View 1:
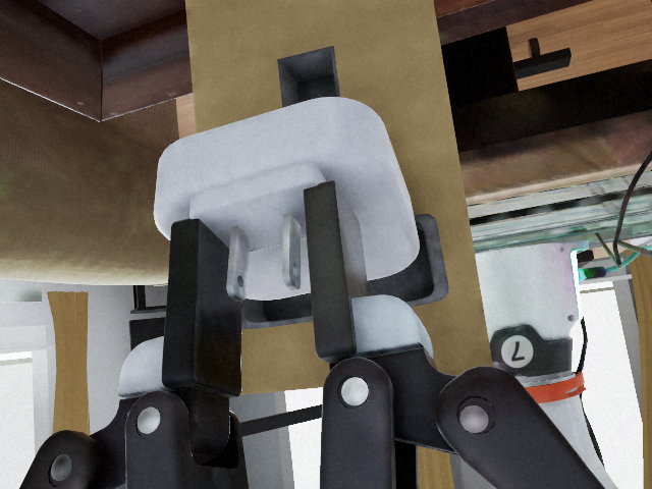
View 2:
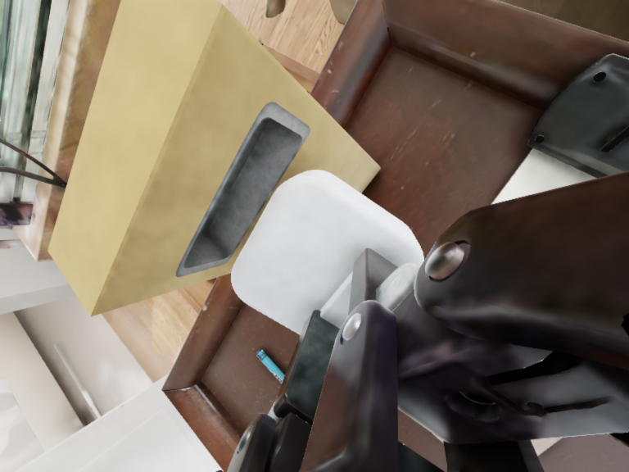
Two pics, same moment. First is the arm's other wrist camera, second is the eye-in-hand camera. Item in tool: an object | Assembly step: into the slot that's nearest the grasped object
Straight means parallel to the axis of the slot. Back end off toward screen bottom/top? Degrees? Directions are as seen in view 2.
Toward screen top, 11°
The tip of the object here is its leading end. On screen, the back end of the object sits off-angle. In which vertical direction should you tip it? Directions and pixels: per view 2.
Down
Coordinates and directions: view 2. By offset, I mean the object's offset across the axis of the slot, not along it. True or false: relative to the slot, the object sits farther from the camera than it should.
True
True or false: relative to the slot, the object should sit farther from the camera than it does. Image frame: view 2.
False
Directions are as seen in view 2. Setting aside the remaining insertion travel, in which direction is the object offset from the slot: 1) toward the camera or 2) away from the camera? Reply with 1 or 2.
2
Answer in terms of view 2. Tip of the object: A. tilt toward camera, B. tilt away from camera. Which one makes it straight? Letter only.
B
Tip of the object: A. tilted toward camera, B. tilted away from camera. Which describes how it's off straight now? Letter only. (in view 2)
A
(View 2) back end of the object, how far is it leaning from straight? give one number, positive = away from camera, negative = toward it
+16°
